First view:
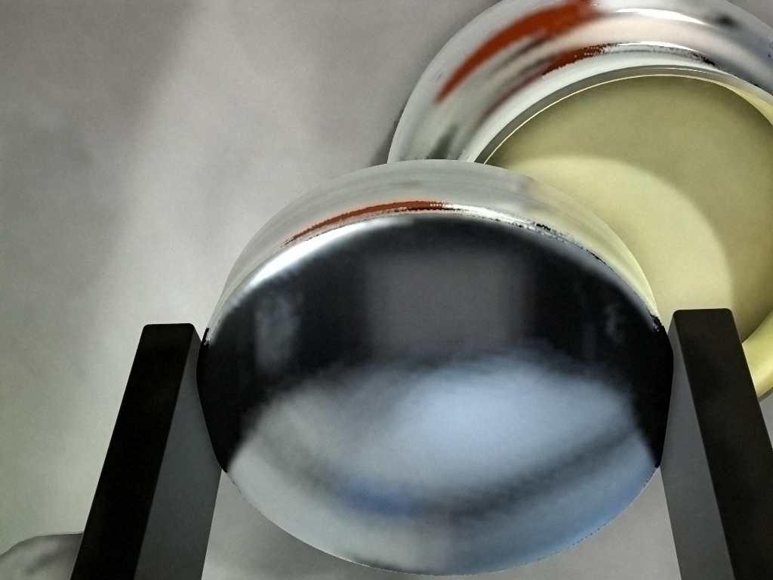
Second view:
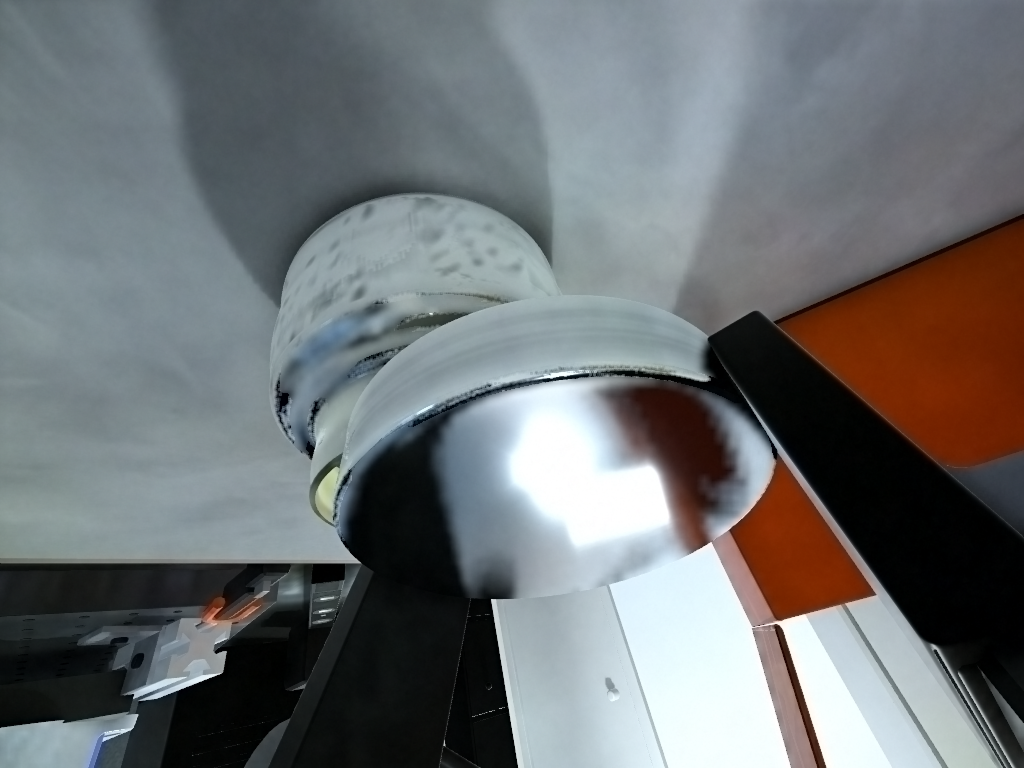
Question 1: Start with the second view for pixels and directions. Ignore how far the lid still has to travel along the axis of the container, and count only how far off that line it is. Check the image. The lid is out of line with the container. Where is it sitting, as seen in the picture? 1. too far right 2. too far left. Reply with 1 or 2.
1
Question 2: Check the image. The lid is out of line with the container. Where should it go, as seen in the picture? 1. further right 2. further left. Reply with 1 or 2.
2
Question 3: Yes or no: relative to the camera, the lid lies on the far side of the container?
No
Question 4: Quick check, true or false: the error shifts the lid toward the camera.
True
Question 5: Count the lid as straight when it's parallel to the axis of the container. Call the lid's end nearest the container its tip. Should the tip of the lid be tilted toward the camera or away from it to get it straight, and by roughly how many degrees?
Toward the camera, 9°
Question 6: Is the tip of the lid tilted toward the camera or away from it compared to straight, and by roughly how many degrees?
Away from the camera, 9°
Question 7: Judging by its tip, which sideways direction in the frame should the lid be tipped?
Left
